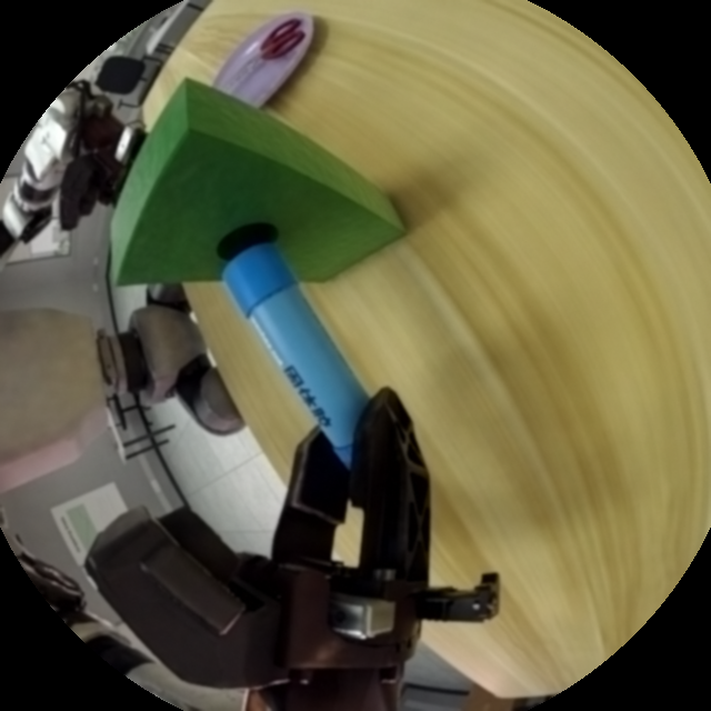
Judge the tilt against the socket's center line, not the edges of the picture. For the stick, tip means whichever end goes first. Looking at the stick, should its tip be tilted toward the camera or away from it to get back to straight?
away
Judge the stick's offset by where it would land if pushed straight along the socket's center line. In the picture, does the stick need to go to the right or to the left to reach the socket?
It needs to go to the right.
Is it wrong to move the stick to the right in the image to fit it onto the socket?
No
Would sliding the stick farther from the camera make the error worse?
Yes
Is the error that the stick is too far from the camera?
Yes
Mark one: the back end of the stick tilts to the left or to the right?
right
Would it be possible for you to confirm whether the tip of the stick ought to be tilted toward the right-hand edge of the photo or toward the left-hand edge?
It ought to be tilted toward the right-hand edge.
